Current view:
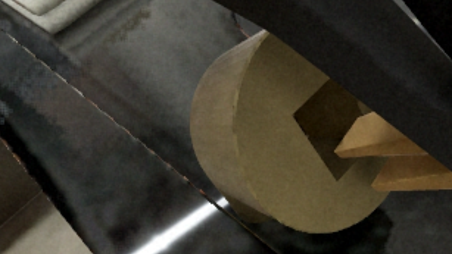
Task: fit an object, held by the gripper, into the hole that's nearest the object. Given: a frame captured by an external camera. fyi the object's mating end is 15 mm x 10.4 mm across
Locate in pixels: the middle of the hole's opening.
(337, 128)

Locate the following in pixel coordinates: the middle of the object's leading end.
(367, 155)

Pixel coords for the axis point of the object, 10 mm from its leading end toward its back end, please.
(395, 150)

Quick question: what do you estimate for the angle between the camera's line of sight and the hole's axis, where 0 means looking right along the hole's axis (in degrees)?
38

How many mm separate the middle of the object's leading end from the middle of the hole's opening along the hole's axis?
5.8 mm

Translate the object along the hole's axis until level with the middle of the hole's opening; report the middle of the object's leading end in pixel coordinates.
(351, 153)

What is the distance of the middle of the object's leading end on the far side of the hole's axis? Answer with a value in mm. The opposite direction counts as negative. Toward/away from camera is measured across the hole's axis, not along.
+5.1

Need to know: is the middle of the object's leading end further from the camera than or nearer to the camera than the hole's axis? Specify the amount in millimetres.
5.1 mm further

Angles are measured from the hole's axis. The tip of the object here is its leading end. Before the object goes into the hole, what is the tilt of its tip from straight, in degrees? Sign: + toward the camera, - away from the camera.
-9°

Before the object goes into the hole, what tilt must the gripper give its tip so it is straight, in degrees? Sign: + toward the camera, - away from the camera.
+9°

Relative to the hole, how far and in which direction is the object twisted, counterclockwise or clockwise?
It's twisted 8° counterclockwise.

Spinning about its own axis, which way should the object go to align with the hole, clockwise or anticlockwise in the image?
It should go clockwise.

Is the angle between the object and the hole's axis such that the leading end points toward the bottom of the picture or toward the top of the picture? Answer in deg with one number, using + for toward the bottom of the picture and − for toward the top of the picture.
+10

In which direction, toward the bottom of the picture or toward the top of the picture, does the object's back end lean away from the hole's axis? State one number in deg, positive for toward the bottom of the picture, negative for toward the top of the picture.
-10

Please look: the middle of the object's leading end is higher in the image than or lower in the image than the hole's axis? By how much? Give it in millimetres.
6.0 mm lower

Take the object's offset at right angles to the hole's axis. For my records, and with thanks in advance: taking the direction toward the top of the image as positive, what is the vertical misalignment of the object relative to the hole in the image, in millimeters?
-6.0 mm

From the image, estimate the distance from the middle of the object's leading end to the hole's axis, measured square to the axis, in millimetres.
7.9
